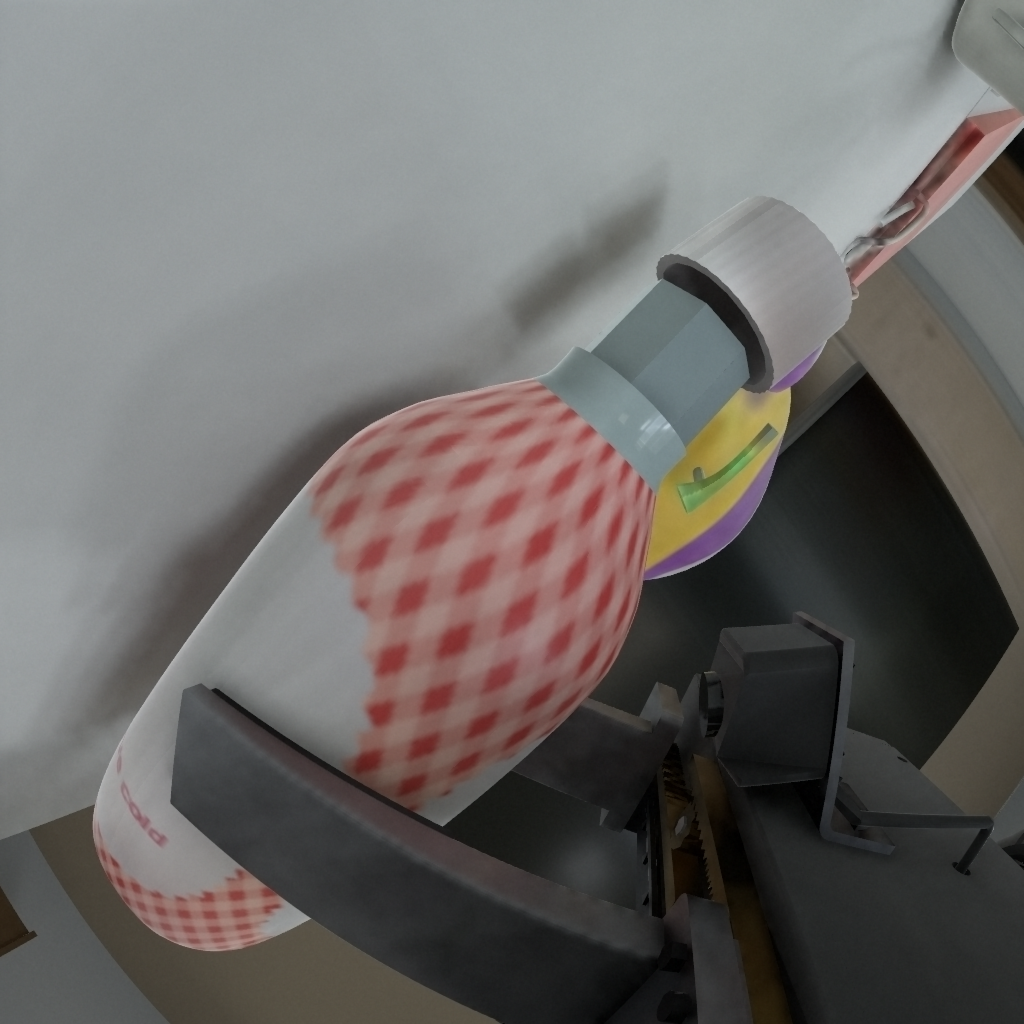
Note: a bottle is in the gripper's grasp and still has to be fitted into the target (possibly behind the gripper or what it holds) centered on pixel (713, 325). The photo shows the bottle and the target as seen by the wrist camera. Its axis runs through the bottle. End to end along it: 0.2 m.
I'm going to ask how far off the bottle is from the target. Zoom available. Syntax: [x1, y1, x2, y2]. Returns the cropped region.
[310, 50, 890, 630]
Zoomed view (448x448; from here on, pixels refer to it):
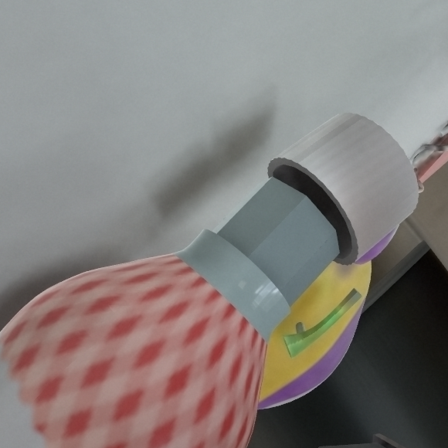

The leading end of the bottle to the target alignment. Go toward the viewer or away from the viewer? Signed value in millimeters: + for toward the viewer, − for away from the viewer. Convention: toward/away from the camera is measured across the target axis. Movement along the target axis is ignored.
1.4

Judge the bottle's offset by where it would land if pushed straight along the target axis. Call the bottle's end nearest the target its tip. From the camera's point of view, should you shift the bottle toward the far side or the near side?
The near side

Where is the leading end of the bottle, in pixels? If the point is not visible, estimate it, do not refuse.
(299, 216)

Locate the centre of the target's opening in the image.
(311, 212)

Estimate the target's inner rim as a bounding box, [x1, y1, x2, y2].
[273, 164, 352, 258]

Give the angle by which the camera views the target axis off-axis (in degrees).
66.8

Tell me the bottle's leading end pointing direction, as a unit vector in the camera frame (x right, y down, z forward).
[0.69, -0.71, -0.14]

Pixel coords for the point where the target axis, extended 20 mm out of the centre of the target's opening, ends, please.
(246, 262)

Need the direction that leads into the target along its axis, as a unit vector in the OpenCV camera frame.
[0.78, -0.62, -0.12]

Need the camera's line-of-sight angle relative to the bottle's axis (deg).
69.5

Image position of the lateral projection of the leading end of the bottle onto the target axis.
(303, 218)

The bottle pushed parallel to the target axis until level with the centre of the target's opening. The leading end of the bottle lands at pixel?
(306, 210)

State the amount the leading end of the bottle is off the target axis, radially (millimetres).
1.7
